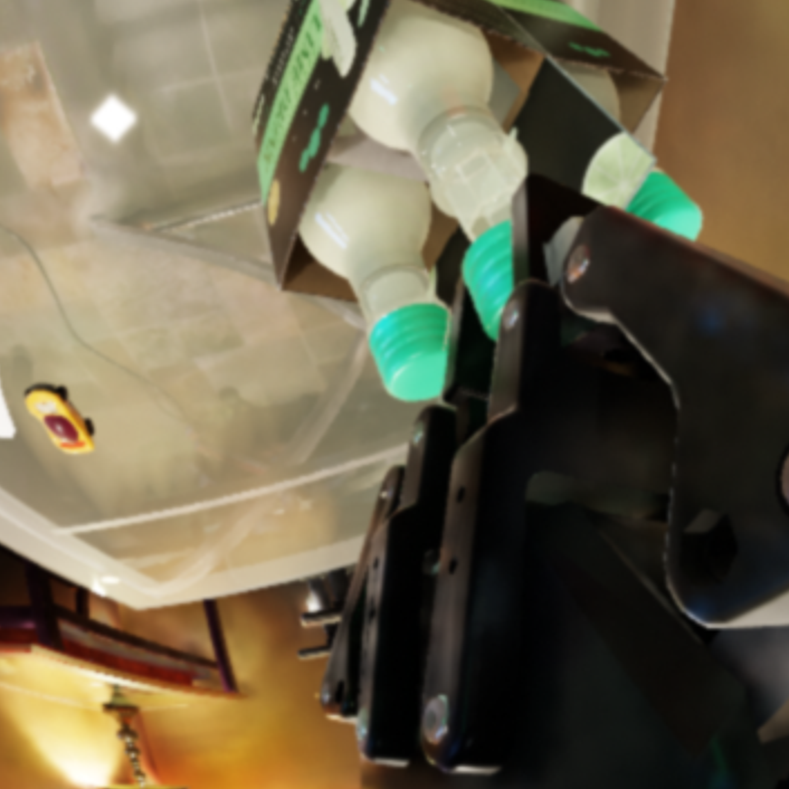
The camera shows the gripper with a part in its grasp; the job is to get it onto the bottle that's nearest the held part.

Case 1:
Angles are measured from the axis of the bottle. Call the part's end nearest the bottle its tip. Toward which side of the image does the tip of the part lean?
Right
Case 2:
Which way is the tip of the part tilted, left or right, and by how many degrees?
Right, 6 degrees
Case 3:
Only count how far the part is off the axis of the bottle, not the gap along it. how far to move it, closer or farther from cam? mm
closer, 3 mm
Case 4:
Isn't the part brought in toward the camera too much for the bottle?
No
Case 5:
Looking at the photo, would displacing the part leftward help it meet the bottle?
No
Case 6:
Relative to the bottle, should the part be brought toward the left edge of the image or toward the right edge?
It should be brought toward the right edge.
